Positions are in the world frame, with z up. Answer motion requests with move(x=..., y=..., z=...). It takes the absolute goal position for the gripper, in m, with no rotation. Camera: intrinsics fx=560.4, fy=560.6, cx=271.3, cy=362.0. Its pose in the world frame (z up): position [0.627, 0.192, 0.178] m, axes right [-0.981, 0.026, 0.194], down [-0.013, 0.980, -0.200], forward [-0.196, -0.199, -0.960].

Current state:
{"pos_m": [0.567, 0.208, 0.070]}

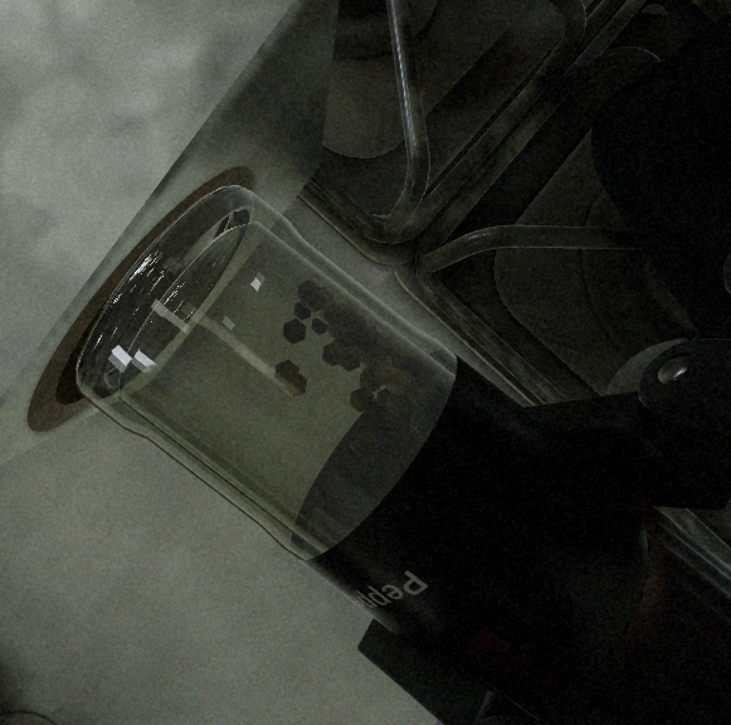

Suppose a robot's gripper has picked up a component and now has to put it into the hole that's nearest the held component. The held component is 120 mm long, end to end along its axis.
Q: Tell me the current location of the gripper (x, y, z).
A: [0.567, 0.208, 0.070]
